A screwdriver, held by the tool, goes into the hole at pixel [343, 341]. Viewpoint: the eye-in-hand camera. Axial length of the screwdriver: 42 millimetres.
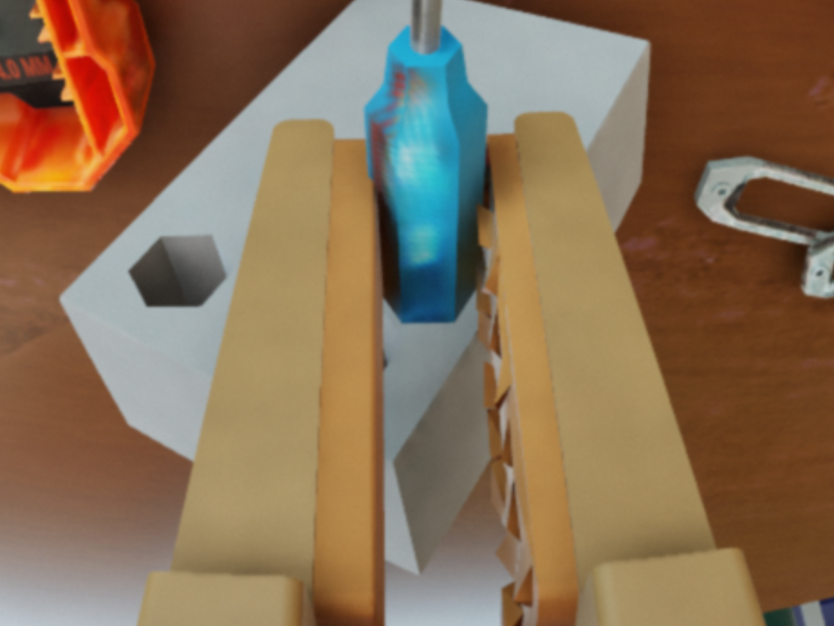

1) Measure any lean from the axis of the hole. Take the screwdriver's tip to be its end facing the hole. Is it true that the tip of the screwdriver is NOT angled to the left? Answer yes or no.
no
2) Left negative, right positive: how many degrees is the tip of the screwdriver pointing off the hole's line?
-3.9°
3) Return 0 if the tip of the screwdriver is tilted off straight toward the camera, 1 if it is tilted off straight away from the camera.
1
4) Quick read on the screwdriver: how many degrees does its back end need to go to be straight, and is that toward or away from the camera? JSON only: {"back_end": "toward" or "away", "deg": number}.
{"back_end": "away", "deg": 4.2}
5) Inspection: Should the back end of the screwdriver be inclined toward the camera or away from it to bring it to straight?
The back end should be inclined 4.2° away from the camera.
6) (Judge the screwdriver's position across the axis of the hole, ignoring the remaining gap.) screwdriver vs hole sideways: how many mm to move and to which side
8 mm, left
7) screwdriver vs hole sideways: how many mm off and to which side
8 mm, right
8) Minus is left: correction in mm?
-8 mm
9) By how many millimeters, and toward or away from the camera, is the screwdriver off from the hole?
11 mm toward the camera.
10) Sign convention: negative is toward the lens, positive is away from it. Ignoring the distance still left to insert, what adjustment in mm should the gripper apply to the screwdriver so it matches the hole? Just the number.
11
